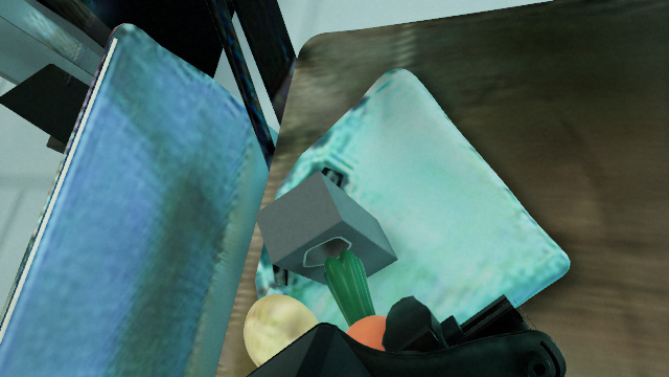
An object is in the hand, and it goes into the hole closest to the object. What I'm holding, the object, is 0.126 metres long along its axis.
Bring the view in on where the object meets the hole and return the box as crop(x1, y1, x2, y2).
crop(260, 200, 430, 370)
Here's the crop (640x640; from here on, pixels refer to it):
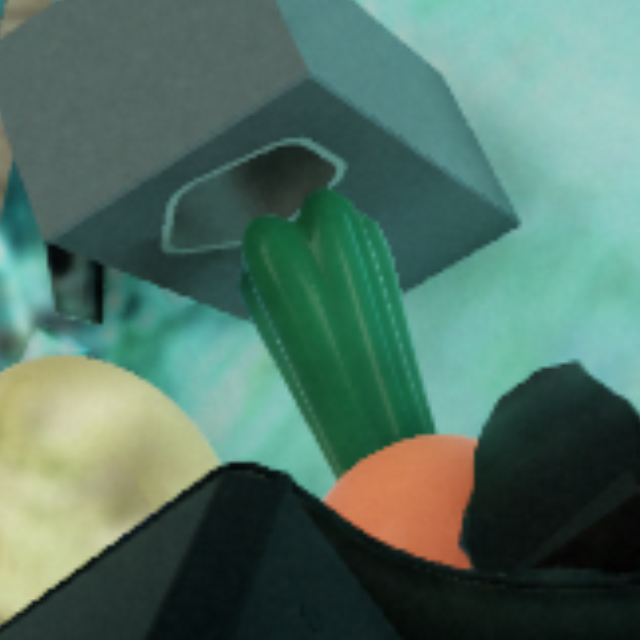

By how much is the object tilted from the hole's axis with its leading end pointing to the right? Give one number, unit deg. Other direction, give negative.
1

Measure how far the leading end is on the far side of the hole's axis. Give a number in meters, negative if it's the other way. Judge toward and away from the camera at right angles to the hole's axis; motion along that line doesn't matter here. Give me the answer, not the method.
-0.0003

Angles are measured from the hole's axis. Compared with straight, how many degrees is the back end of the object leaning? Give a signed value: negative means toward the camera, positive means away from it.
-10°

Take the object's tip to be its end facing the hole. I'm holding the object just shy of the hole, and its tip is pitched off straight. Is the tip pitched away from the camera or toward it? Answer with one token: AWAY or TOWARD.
AWAY

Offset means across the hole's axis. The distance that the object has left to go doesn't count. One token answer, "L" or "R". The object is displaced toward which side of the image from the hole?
R

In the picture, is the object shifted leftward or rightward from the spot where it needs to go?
It's shifted rightward.

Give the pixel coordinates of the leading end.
[296, 227]

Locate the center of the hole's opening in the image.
[250, 198]

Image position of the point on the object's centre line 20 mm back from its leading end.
[360, 374]

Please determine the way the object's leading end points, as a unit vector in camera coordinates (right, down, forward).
[-0.33, -0.67, 0.67]

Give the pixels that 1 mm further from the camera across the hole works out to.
3.7

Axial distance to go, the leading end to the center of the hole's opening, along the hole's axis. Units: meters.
0.0056 m

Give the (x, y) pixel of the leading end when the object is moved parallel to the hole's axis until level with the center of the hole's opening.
[277, 185]

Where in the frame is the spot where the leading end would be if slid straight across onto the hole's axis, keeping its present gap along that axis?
[269, 240]
